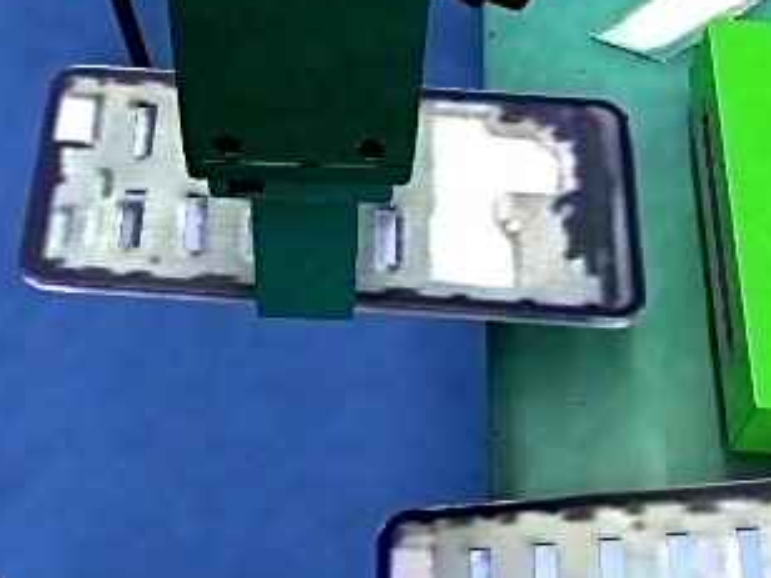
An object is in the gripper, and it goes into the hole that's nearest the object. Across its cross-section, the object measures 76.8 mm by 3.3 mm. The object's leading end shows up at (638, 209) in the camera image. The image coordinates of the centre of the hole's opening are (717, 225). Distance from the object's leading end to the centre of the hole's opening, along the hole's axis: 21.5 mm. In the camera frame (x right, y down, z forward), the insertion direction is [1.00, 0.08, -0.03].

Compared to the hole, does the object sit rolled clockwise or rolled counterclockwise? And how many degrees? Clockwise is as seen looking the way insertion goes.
0.1° counterclockwise
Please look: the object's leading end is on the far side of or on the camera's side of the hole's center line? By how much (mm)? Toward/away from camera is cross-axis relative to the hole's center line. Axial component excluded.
Unclear from this view: probably between 2 mm to the camera's side and 8 mm to the far side. I'd look again from closer, or from another side.
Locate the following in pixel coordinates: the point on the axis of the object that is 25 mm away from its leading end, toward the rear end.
(545, 203)
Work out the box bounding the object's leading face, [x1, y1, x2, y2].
[628, 112, 649, 315]
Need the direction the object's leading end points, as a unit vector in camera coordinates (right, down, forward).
[1.00, 0.07, -0.03]
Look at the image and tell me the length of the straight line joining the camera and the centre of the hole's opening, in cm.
42.4 cm
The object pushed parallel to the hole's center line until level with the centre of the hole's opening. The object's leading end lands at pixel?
(718, 215)
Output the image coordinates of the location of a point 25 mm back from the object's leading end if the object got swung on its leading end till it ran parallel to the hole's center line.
(545, 202)
